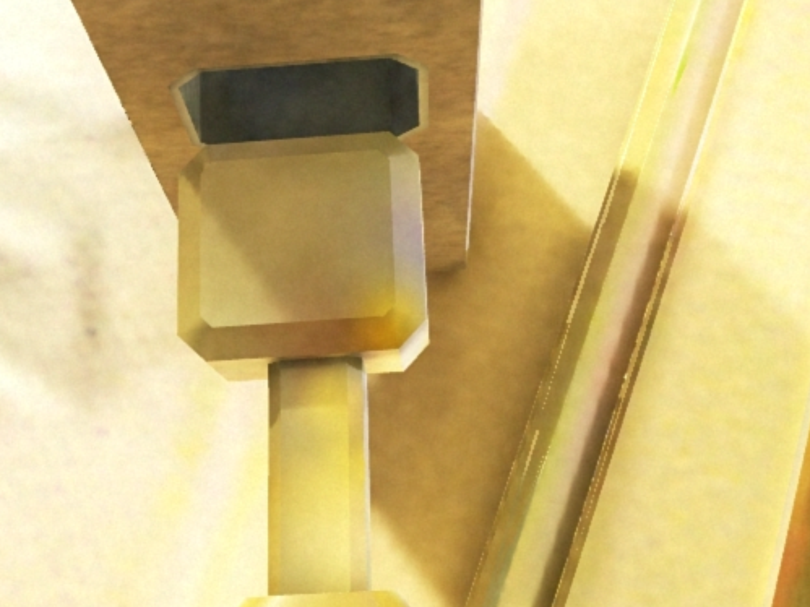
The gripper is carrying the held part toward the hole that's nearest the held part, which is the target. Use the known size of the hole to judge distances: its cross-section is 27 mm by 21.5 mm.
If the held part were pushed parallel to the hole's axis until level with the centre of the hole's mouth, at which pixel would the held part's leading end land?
[301, 95]

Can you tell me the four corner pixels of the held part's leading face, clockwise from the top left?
[188, 141], [402, 125], [407, 172], [215, 186]

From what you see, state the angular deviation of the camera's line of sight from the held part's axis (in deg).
72 degrees

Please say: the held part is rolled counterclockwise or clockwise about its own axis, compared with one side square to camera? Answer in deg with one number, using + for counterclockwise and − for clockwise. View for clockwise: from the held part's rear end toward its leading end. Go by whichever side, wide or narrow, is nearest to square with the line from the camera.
5

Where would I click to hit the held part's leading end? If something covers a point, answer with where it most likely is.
[303, 157]

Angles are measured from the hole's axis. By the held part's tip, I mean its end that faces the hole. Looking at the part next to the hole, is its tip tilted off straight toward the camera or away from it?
Its tip is tilted off toward the camera.

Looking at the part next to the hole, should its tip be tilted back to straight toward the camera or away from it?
Its tip should be tilted back away from the camera.

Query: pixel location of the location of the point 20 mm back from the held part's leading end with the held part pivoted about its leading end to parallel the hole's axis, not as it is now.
[310, 329]

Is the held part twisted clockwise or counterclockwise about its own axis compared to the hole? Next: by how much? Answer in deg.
counterclockwise, 1 degree

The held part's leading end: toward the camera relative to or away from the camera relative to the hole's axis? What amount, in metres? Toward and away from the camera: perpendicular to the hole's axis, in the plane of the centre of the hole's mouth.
toward, 0.003 m

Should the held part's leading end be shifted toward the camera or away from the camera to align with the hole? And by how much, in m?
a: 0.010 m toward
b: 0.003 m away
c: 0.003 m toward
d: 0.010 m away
b

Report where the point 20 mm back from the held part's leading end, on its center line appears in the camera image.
[311, 334]

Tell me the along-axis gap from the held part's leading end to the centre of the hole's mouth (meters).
0.008 m

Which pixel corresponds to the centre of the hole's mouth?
[303, 107]
